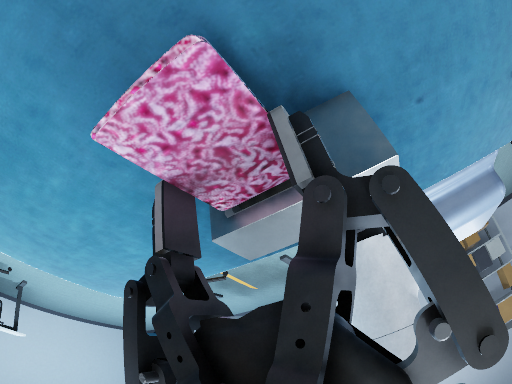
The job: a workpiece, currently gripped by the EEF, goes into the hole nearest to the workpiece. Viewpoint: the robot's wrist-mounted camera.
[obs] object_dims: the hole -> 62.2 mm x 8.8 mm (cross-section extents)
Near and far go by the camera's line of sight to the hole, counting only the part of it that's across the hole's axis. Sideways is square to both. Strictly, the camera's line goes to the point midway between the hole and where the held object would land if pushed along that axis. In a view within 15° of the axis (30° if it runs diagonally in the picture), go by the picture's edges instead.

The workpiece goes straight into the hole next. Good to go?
Not yet. Swing the workpiece's back end 4° right and 4° to the far side, pivoting on its leading end. Shift the workpiece 5 mm right. Then slide it straight in.
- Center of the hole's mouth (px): (275, 187)
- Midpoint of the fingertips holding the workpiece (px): (224, 161)
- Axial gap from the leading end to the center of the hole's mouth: 8 mm
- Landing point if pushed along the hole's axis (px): (269, 193)
